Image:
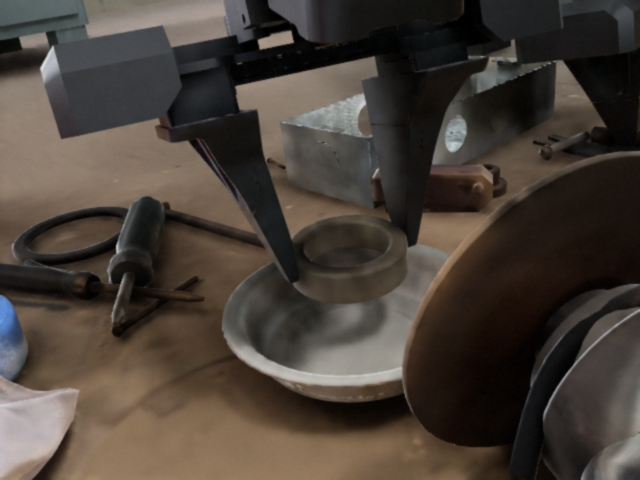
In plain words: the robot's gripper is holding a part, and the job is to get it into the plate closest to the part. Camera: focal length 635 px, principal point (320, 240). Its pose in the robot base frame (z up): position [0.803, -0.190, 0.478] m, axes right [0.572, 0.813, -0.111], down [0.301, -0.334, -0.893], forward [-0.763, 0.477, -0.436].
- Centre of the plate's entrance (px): (353, 298)
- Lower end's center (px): (349, 270)
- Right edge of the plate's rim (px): (477, 285)
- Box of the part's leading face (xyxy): [291, 240, 408, 305]
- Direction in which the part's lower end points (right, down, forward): [0.11, 0.86, 0.50]
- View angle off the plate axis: 59°
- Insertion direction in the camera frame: [0.11, 0.89, 0.44]
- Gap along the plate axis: 2.6 mm
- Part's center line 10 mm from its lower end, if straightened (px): (347, 249)
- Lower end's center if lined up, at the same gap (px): (353, 292)
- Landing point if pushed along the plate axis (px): (349, 275)
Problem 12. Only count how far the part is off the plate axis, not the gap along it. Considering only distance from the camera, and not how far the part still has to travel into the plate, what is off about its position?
It is too far from the camera
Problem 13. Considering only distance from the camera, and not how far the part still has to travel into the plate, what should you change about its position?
Move it closer to the camera
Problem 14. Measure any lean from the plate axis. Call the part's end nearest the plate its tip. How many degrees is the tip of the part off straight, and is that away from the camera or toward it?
4°, away from the camera
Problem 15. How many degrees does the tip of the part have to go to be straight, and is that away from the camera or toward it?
4°, toward the camera
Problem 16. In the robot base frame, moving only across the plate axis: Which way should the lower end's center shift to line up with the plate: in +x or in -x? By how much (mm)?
+x, 15.3 mm
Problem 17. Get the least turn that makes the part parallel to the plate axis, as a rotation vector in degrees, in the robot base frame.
[-2, -3, 0]
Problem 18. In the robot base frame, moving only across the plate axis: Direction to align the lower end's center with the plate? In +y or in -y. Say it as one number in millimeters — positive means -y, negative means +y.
9.9
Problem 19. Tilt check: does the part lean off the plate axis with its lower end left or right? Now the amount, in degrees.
0°
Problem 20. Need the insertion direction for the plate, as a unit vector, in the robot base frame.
[0.00, 0.00, -1.00]
